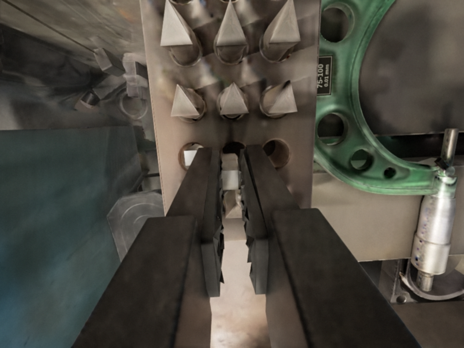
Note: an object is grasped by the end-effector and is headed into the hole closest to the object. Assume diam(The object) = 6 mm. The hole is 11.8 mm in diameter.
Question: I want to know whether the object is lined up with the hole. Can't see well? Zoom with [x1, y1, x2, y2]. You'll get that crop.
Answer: [170, 100, 270, 200]
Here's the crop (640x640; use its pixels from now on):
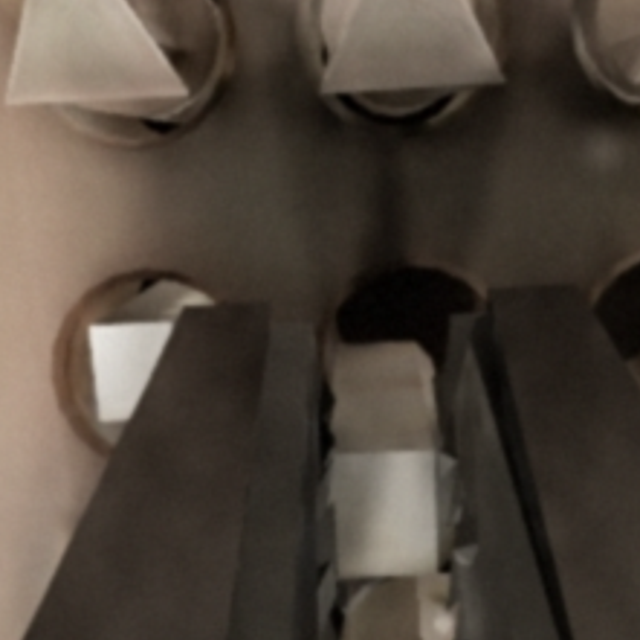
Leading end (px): (385,388)
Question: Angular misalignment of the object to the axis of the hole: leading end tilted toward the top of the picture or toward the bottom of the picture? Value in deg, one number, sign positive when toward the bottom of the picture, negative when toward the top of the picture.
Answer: -3
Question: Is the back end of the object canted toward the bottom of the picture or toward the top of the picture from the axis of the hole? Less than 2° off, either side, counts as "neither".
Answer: Down
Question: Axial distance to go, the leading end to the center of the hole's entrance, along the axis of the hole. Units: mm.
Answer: Can't tell exactly from nearly end-on: about 0 to 9 mm. A side view would help.
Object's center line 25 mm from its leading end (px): (391,504)
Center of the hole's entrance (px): (414,359)
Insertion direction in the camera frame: [-0.02, -0.23, 0.97]
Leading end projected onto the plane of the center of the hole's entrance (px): (385,387)
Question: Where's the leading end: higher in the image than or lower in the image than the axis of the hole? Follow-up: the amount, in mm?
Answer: Lower, 2 mm
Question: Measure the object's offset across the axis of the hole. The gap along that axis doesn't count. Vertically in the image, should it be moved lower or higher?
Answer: Higher
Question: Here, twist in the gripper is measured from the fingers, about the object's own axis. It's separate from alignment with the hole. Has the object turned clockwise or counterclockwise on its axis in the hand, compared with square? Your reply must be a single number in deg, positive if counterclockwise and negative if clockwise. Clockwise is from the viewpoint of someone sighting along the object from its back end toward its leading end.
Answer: -1
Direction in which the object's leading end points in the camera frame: [-0.02, -0.28, 0.96]
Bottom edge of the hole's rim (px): (414,450)
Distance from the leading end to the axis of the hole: 3 mm
